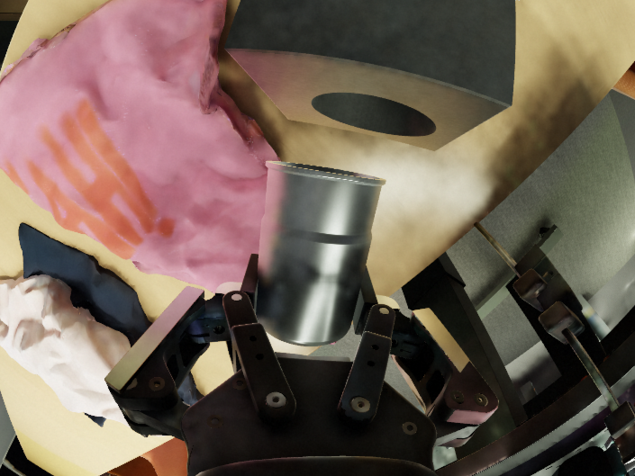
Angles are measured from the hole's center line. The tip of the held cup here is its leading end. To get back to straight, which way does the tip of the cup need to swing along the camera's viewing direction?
Away from the camera

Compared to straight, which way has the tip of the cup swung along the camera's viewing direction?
Toward the camera

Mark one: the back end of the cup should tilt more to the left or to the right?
left

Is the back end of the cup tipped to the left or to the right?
right

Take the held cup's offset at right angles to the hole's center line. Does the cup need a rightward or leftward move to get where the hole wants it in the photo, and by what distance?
Rightward, 16.8 mm
